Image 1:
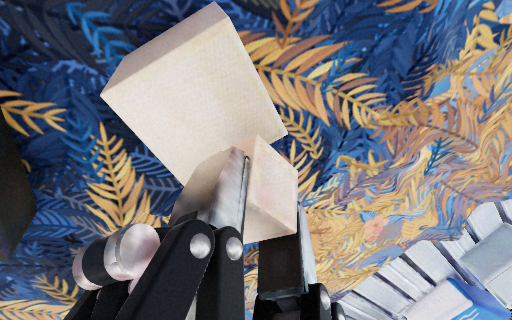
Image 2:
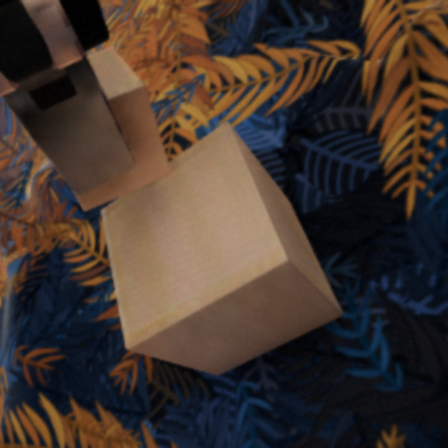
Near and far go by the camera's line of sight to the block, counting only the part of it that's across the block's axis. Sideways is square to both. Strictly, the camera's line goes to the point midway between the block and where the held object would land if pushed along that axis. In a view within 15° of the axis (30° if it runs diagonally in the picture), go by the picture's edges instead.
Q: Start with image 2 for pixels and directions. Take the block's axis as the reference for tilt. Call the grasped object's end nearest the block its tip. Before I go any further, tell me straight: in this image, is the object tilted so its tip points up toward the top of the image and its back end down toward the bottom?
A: No

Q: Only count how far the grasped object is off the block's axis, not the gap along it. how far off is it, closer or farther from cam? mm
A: farther, 25.1 mm

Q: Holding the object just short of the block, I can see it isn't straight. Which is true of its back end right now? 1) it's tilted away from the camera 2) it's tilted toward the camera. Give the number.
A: 2

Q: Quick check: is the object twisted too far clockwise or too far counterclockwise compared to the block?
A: counterclockwise

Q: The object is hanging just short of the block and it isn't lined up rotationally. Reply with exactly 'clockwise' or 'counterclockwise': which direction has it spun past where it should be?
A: counterclockwise

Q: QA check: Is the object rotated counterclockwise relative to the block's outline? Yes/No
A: Yes

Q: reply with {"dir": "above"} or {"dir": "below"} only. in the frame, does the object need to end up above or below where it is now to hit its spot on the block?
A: {"dir": "below"}

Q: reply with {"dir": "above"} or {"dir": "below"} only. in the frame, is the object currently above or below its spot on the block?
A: {"dir": "above"}

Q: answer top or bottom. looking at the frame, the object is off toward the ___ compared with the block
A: top
